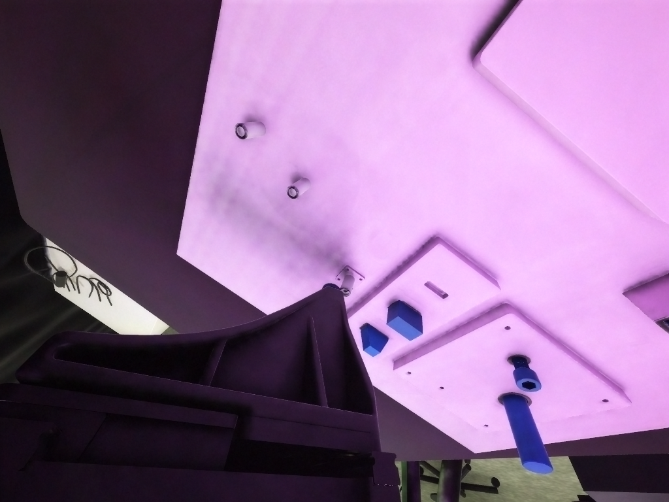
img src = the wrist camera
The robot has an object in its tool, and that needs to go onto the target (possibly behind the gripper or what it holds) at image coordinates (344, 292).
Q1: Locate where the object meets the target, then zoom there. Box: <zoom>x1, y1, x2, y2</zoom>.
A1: <zoom>280, 240, 380, 340</zoom>
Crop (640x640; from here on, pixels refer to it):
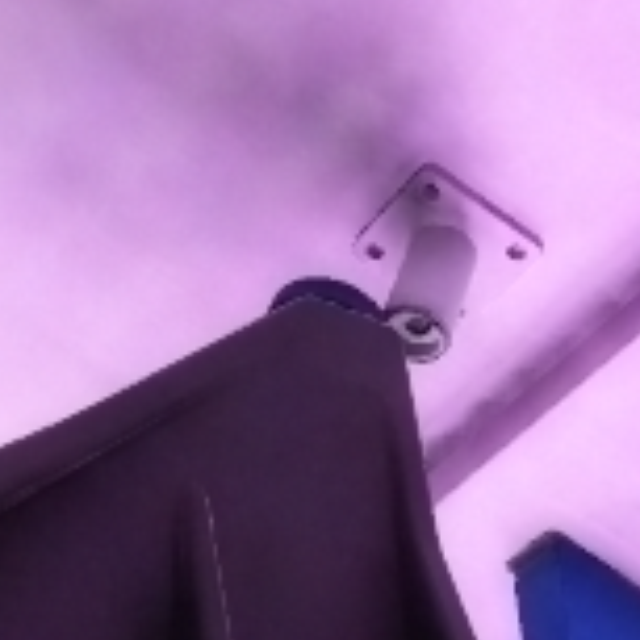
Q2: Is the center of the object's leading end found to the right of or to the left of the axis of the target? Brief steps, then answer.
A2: Leading end at [331, 325], target at [412, 336]
Gap along the axis ≈ 2.2 mm
Pushed straight on, it lands at [337, 312]
Its miss has a component of 78.7 px to the left
Scale that way ≈ 9.05 px/mm
Offset = 78.7 / 9.05 = 8.7 mm
Answer: Left
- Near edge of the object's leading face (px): [349, 280]
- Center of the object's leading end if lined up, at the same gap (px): [407, 350]
